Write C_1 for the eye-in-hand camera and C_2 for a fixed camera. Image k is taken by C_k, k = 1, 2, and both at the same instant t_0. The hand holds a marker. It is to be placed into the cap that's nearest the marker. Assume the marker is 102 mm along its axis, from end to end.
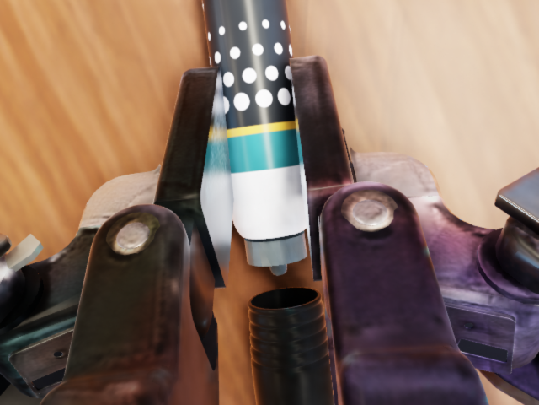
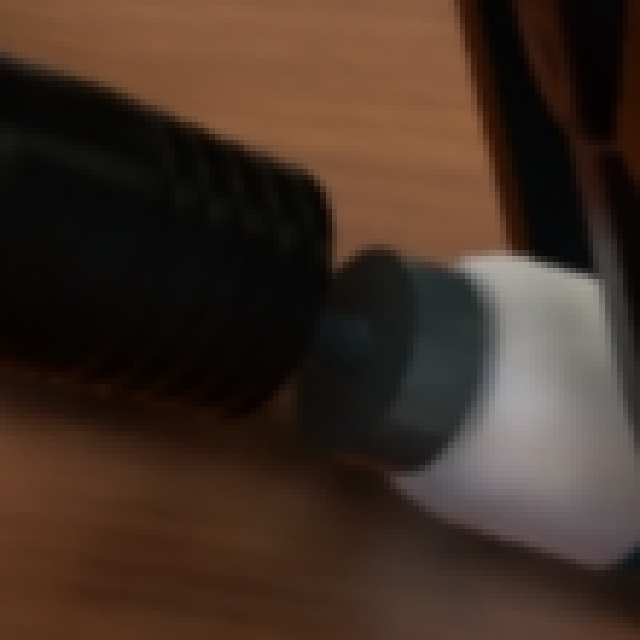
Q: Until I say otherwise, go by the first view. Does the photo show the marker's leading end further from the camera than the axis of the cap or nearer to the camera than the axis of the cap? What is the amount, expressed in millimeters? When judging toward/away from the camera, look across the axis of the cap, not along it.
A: further, 1.8 mm

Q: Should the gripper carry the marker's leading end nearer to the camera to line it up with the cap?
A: yes

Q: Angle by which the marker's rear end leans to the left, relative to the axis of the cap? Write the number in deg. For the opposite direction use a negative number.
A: 0

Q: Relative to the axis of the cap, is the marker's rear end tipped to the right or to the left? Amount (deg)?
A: 0°
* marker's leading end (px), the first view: (279, 275)
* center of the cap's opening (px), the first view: (284, 297)
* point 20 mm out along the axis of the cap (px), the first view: (272, 203)
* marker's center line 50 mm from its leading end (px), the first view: (248, 33)
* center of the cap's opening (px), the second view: (258, 294)
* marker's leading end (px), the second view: (302, 335)
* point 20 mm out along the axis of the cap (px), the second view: (535, 383)
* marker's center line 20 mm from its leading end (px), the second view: (579, 419)
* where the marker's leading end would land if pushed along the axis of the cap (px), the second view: (242, 315)
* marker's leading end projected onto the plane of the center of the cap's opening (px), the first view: (282, 295)

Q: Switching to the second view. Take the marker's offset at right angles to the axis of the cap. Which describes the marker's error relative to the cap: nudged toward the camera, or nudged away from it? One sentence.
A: It's nudged away from the camera.

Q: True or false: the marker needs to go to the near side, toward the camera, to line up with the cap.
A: True

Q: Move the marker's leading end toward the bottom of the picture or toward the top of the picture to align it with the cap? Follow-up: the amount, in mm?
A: up, 1.5 mm
